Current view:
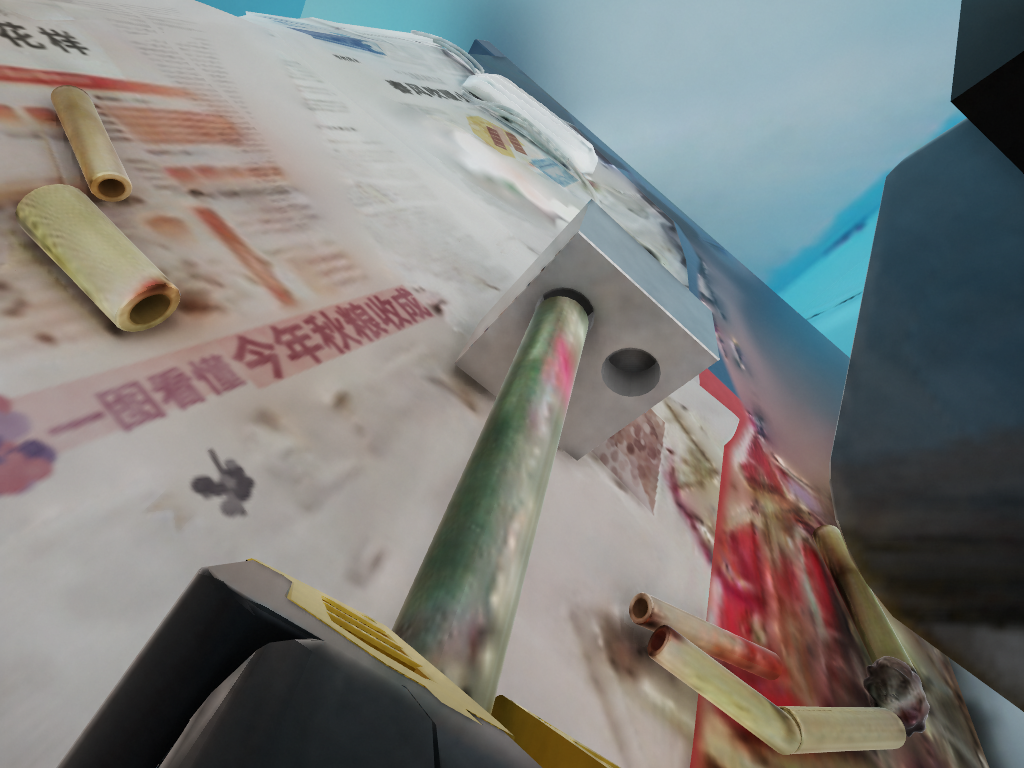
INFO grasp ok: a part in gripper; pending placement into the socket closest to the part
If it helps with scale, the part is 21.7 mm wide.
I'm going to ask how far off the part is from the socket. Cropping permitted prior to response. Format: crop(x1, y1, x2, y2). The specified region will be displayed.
crop(450, 210, 660, 420)
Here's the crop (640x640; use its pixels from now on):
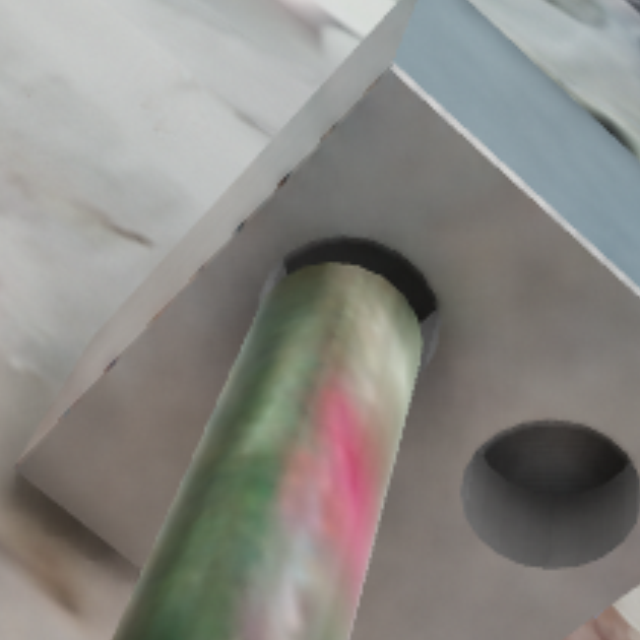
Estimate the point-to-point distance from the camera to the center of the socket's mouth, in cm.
21.1 cm
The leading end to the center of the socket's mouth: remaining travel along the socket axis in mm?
2 mm
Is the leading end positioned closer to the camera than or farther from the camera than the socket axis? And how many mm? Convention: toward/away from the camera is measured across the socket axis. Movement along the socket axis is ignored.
2 mm farther
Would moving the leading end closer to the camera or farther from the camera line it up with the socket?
closer
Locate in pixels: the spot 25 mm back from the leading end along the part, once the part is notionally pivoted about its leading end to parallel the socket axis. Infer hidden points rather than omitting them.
[304, 438]
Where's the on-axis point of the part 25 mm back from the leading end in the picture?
[303, 435]
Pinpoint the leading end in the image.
[337, 339]
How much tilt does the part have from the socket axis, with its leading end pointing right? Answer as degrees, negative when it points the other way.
0
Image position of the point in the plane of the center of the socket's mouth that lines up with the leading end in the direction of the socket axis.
[339, 333]
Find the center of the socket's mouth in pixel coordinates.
[347, 321]
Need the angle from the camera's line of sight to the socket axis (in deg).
28
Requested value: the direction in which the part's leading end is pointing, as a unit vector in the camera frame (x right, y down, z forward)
[0.23, -0.54, 0.81]
